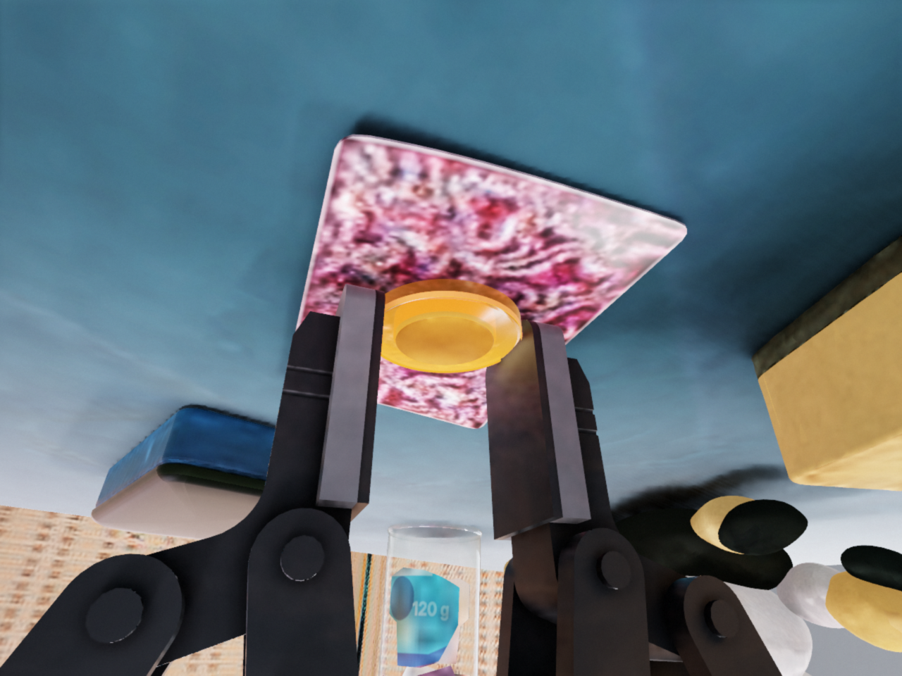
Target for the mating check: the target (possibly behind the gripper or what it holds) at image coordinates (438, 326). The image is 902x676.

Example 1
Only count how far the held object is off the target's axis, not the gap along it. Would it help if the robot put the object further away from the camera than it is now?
Yes
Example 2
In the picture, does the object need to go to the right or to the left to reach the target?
It needs to go to the left.
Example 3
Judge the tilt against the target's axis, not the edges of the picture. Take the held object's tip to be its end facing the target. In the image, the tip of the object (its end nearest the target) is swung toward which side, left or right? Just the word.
left
